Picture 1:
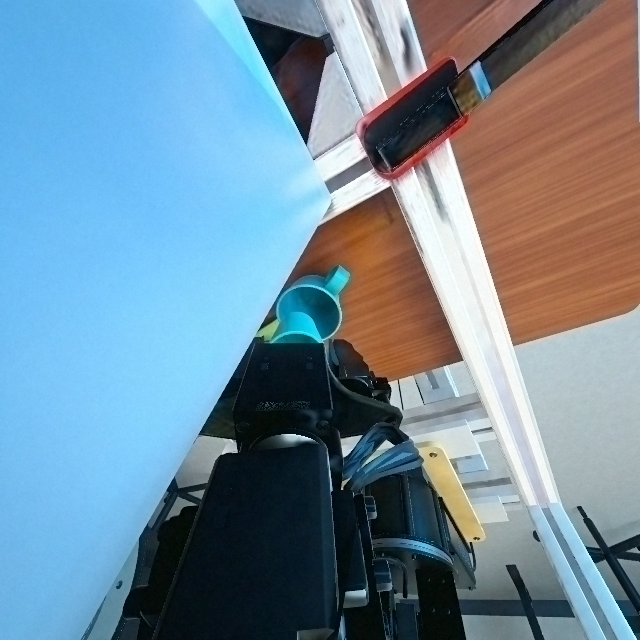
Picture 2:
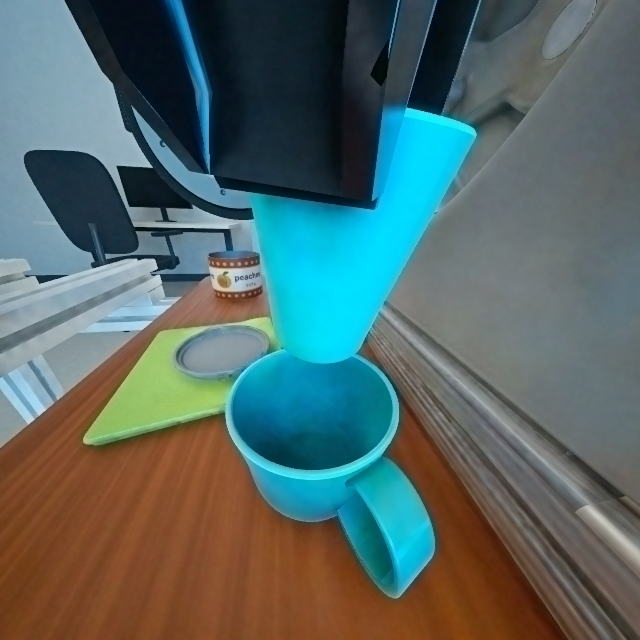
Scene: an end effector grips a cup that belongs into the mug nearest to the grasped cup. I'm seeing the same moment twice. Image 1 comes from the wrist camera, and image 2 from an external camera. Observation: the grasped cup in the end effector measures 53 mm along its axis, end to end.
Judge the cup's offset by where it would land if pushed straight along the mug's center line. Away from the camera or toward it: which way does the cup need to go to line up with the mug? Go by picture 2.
toward
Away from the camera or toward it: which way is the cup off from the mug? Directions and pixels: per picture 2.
away
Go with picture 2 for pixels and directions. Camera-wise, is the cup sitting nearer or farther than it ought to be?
farther
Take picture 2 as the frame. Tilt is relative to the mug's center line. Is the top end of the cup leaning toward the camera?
Yes
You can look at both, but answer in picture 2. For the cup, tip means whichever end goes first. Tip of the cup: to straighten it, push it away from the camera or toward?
Toward
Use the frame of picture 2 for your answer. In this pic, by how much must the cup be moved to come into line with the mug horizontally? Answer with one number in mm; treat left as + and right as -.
+1 mm
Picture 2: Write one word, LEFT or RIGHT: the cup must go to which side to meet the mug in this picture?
LEFT
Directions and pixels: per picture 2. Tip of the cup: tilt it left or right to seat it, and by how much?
Right by 6°
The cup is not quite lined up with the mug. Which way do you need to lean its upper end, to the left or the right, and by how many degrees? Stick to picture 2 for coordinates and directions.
To the left, 6°
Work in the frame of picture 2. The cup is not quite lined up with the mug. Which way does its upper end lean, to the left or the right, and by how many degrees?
To the right, 6°
